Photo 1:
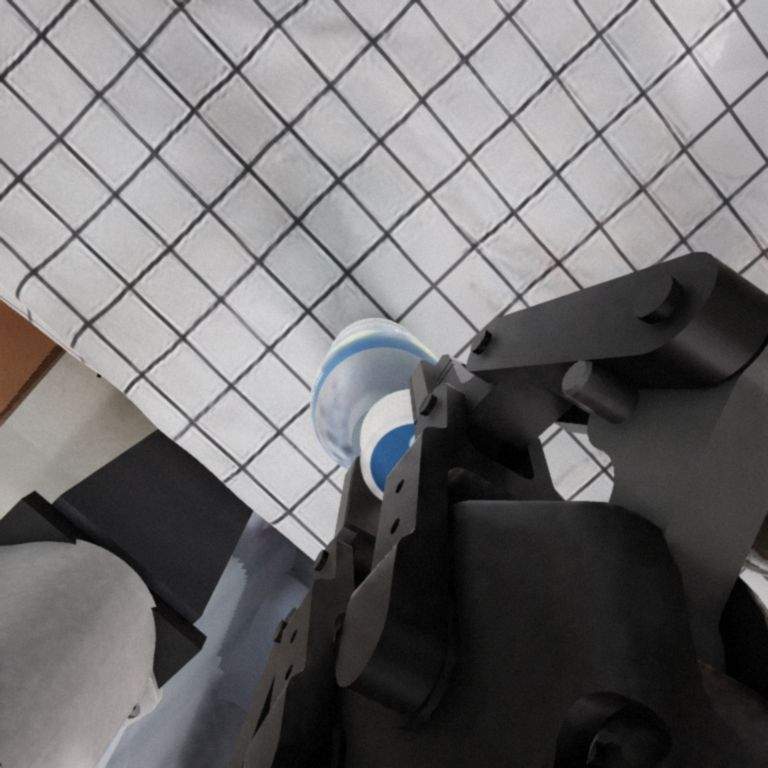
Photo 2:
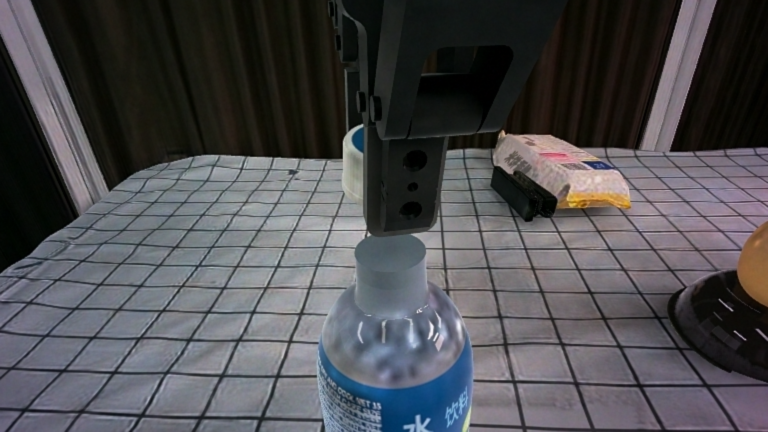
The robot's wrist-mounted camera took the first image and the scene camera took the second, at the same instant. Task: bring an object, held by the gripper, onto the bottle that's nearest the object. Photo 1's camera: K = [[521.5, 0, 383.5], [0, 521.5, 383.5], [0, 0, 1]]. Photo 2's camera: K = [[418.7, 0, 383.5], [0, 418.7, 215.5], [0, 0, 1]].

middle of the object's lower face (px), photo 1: (412, 437)
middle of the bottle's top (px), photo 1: (387, 440)
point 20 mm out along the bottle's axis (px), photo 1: (391, 458)
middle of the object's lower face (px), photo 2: (387, 184)
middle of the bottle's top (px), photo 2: (390, 250)
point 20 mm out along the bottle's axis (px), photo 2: (388, 199)
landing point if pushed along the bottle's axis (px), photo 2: (389, 235)
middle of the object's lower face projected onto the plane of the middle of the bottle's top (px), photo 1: (406, 420)
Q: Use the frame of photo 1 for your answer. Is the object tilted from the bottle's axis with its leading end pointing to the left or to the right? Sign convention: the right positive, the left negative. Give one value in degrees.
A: 4
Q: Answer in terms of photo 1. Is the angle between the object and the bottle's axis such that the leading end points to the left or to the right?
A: right
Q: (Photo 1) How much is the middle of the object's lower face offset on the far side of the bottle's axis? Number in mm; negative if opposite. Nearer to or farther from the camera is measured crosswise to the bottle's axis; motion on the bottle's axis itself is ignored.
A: -5.3
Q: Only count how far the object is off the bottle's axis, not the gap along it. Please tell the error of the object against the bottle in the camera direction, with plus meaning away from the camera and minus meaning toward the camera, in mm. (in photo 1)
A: -5.3 mm
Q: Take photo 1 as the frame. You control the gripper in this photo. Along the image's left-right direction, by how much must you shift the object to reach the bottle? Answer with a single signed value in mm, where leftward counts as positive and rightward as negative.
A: +7.8 mm
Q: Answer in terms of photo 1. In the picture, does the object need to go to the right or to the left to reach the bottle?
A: It needs to go to the left.
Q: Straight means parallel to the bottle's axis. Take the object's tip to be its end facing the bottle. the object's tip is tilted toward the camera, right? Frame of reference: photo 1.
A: yes
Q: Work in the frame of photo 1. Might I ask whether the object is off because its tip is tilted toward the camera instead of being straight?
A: Yes
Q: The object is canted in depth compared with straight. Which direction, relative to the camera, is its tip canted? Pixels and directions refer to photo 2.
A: Away from the camera
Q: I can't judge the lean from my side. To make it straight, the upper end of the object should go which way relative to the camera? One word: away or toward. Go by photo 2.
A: away
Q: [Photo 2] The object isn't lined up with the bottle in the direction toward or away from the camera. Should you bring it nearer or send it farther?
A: Nearer
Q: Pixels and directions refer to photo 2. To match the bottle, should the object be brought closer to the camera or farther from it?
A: Closer
